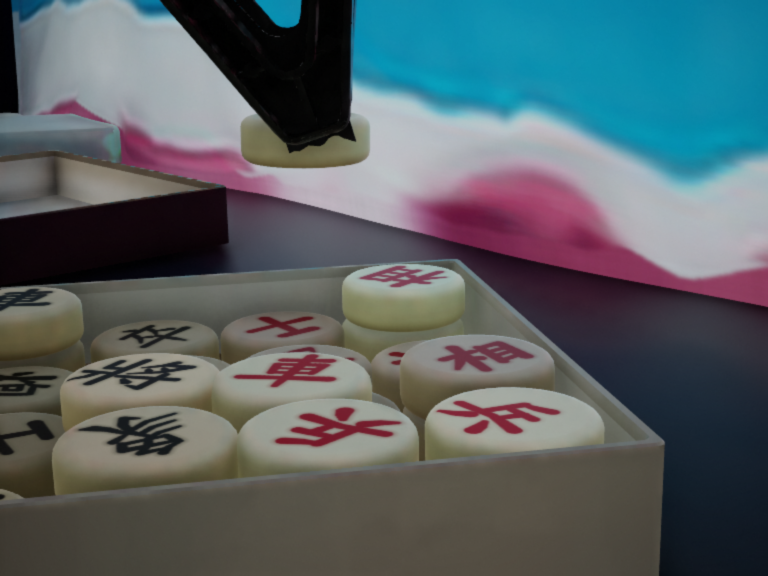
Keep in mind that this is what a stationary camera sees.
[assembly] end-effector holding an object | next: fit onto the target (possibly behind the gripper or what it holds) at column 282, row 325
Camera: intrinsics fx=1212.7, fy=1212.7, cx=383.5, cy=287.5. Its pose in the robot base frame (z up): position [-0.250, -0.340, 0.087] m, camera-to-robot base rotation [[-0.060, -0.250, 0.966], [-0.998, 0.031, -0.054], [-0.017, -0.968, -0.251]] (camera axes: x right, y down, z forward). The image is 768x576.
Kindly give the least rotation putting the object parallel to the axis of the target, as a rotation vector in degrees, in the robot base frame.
[-1, 0, 0]
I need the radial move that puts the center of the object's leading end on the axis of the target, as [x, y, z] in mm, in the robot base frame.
[0.5, 6.2, 0.0]
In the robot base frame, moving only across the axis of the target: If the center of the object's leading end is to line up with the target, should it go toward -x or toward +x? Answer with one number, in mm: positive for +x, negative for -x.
0
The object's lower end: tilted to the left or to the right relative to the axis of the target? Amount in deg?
left, 1°
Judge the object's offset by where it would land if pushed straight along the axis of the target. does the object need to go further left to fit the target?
yes
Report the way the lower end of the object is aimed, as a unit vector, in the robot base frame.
[0.00, 0.02, -1.00]
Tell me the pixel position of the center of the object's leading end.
[305, 160]
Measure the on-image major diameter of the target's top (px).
121 px
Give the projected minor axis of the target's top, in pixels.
34 px
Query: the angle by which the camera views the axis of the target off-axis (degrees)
74°
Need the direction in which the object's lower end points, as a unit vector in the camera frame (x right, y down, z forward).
[0.00, 0.97, 0.25]
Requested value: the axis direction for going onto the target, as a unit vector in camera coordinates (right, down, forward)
[0.02, 0.97, 0.25]
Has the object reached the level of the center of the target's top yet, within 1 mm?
no
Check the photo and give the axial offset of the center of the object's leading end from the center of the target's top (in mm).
36 mm
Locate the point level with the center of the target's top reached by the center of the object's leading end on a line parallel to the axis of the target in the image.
[311, 325]
